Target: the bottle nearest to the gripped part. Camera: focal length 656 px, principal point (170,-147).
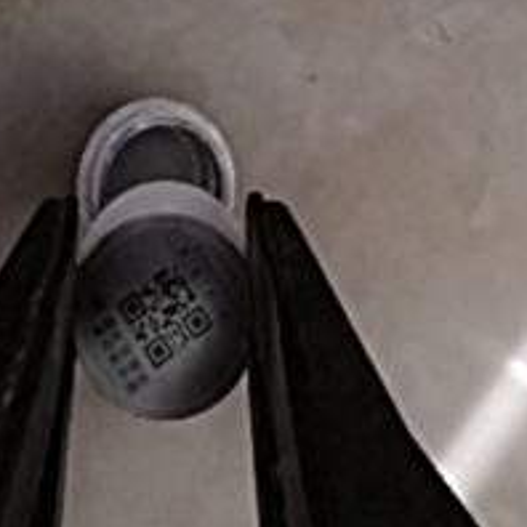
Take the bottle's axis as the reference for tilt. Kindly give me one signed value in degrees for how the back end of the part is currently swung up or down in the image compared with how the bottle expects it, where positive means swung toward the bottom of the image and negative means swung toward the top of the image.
+13°
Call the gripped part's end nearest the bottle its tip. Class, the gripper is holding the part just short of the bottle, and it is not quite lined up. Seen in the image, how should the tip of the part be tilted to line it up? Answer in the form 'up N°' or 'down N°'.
down 13°
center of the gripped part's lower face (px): (166,275)
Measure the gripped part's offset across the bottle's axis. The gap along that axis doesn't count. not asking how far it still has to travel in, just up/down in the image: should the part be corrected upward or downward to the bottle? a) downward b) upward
b
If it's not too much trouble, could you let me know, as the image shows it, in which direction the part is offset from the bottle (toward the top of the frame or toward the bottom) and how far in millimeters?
Toward the bottom of the frame, 11.1 mm
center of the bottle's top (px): (165,189)
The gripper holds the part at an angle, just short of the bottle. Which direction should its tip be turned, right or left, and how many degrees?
Left, 6 degrees
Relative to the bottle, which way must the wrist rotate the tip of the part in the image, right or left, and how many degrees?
Left, 6 degrees
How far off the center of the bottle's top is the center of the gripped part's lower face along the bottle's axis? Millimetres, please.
Can't tell exactly when looking along the axis: roughly 0 to 12 mm. A side view would settle it.
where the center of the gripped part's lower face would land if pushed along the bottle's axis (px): (163,269)
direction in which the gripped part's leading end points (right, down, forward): [0.01, 0.17, 0.98]
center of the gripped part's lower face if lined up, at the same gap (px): (167,191)
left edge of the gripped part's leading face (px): (78,273)
